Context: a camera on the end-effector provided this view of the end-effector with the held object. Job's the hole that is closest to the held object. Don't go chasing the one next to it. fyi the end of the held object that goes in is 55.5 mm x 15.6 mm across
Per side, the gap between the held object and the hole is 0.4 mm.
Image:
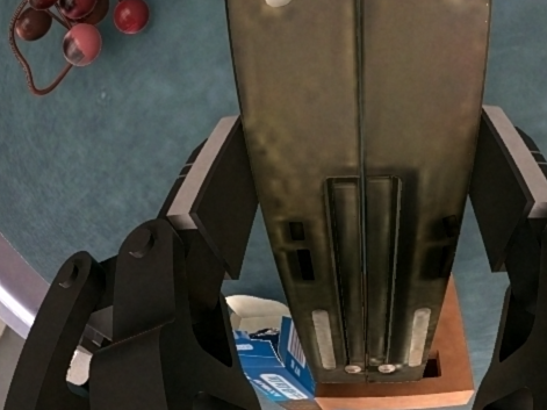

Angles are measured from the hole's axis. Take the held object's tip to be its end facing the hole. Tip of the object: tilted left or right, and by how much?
Left by 5°

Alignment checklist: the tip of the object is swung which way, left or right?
left

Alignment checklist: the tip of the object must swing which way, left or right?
right

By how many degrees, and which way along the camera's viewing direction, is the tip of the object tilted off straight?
3° toward the camera

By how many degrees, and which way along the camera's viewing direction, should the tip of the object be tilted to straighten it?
3° away from the camera

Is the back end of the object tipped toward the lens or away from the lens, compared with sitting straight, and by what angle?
Away from the lens, 3°

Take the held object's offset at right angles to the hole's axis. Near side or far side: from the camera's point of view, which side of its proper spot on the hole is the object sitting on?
Near side

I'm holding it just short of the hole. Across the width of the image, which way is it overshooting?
To the left.
